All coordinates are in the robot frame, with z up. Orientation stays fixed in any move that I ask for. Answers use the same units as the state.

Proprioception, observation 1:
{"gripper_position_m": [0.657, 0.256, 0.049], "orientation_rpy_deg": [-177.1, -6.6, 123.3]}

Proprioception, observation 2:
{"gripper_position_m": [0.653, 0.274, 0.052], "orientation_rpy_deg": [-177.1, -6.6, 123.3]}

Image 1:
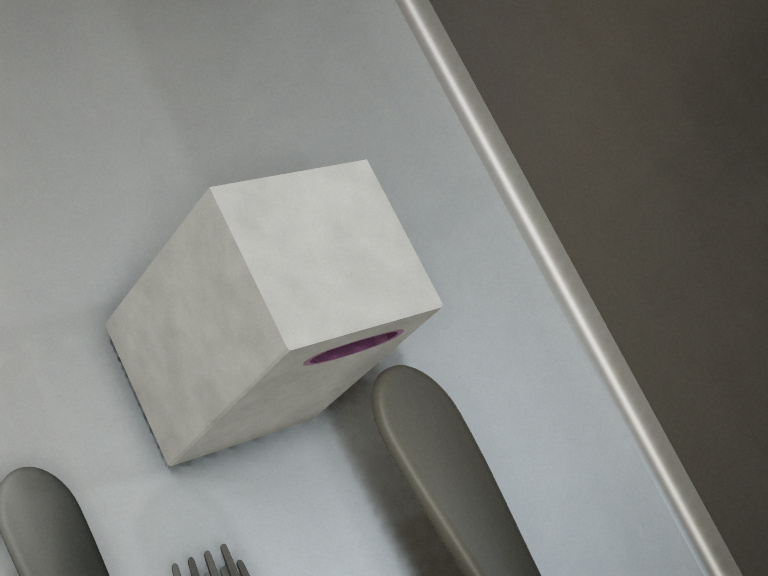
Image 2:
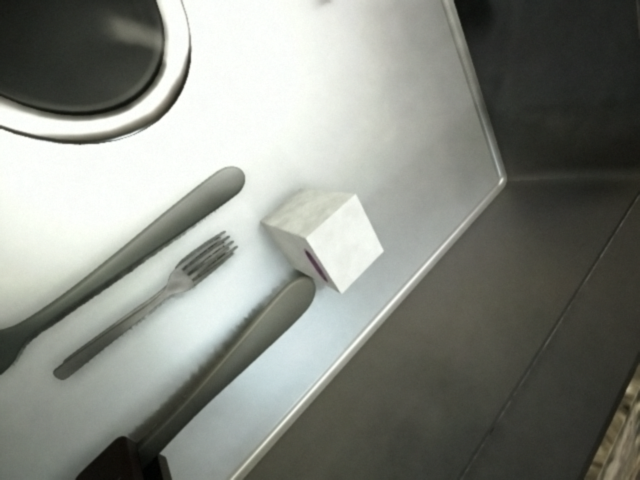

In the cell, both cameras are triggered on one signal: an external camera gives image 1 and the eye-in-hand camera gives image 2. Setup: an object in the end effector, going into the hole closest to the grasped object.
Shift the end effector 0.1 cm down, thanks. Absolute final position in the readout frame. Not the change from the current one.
[0.653, 0.274, 0.051]
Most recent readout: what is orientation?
[-177.1, -6.6, 123.3]
